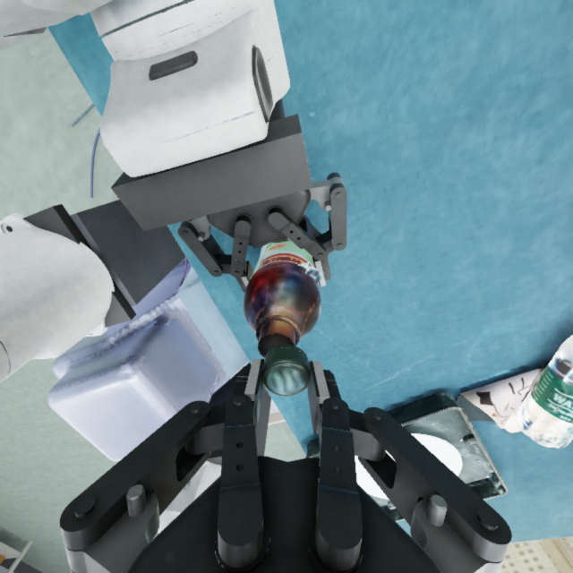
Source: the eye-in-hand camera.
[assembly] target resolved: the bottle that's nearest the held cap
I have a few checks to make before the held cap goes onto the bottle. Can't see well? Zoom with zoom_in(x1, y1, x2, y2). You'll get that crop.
zoom_in(250, 300, 350, 400)
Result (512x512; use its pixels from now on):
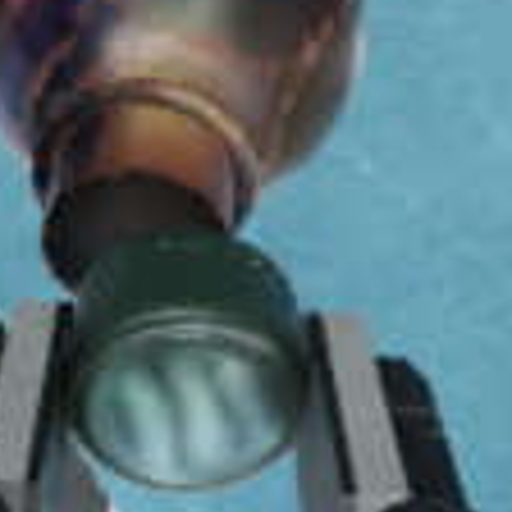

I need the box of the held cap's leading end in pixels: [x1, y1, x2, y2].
[73, 227, 300, 403]

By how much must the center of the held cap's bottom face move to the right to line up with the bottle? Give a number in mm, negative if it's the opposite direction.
-7.7

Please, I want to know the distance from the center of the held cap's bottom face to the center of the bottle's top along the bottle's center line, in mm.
11.1 mm

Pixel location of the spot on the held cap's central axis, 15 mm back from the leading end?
(186, 407)

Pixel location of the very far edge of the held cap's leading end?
(176, 403)

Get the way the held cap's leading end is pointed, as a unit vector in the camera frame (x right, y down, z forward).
[0.00, -0.45, 0.89]

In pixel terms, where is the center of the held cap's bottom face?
(187, 318)

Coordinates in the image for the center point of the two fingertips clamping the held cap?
(184, 403)

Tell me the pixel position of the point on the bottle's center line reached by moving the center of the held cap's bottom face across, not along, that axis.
(127, 302)

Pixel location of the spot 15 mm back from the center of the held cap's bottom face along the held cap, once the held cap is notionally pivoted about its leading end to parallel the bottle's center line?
(179, 408)

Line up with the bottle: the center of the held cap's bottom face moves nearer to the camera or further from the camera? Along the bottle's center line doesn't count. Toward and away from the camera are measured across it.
nearer

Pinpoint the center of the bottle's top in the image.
(135, 244)

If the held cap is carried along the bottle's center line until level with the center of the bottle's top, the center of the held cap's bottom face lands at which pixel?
(191, 260)

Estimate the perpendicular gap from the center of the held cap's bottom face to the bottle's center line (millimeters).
7.8 mm
